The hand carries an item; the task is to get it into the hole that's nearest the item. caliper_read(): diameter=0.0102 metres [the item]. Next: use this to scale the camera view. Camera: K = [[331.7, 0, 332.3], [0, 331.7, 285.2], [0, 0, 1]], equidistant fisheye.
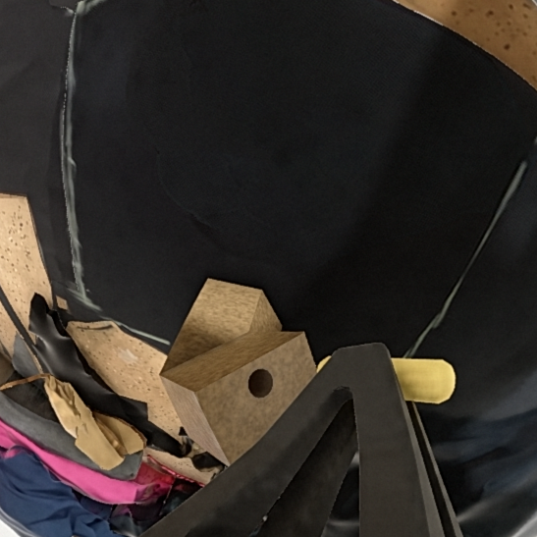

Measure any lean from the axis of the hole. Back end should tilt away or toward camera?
toward
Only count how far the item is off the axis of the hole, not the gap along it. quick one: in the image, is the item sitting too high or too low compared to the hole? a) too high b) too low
a
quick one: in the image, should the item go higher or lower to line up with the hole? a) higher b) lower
b
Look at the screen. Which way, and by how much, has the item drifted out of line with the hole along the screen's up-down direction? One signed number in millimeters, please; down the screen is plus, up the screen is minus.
-7.5 mm
